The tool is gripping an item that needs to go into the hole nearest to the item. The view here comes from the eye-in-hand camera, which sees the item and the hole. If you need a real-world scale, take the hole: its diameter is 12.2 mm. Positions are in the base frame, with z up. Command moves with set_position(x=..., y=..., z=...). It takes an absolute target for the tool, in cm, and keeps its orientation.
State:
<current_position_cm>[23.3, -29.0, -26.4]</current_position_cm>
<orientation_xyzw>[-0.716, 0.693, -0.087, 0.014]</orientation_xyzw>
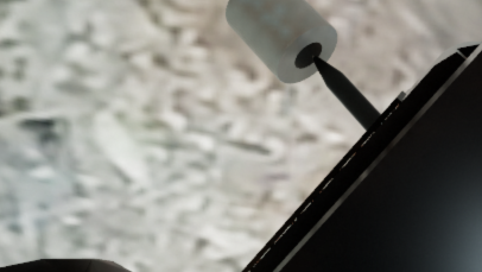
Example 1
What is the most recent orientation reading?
[-0.716, 0.693, -0.087, 0.014]
